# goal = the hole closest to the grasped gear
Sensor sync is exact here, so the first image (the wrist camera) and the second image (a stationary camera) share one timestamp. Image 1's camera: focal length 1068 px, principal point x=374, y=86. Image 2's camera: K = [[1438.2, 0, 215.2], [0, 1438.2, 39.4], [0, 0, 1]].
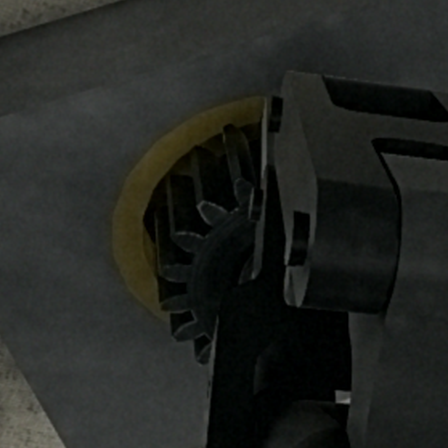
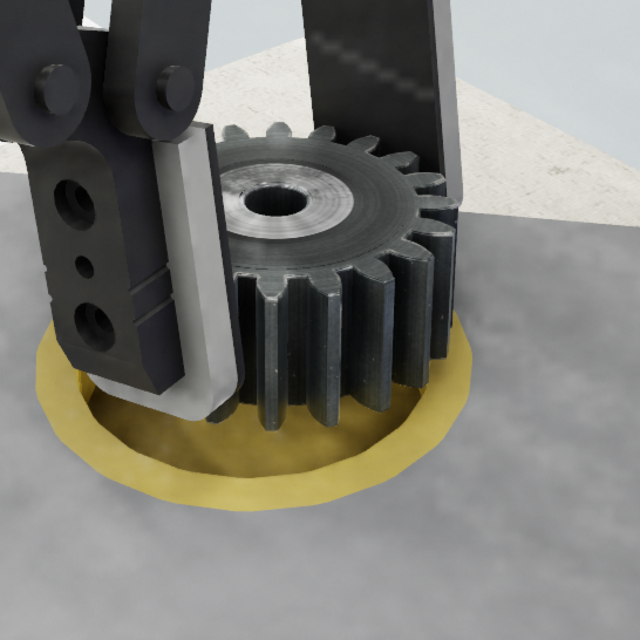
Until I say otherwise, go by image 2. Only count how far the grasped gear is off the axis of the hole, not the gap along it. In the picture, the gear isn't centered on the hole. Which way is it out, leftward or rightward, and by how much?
Rightward, 4 mm
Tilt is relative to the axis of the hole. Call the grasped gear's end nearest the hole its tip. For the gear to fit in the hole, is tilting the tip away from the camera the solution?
Yes
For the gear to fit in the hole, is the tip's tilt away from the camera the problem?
No
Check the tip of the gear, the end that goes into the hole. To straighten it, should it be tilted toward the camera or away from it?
Away from it
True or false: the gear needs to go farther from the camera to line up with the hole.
False
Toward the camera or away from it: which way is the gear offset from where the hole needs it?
Away
